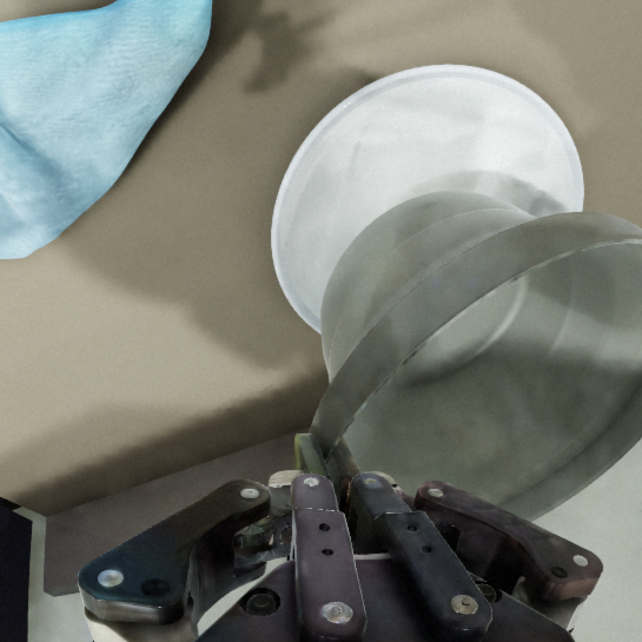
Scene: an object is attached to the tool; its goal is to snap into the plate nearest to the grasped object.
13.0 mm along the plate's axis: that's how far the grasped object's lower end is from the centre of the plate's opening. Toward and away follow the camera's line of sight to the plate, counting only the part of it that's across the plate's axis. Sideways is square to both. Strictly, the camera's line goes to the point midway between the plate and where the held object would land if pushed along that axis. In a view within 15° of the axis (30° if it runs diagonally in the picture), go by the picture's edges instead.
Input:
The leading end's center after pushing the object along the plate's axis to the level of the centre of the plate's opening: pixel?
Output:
x=423, y=284
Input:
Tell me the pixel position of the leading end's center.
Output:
x=431, y=298
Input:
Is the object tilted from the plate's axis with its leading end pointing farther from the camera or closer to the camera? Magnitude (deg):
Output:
farther, 2°
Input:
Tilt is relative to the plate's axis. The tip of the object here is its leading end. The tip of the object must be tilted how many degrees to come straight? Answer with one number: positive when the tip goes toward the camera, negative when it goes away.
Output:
+2°
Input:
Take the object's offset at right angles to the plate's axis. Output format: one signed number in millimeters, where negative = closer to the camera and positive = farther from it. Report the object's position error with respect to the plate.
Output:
23.8
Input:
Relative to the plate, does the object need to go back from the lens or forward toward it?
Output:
Forward toward the lens, 23.8 mm.
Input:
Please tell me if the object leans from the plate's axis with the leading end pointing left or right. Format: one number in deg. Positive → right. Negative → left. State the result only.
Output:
-7
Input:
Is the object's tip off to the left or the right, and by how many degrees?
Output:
The left, 7°
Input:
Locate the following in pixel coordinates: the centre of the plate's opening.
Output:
x=446, y=236
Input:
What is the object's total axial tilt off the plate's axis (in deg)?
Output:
8°
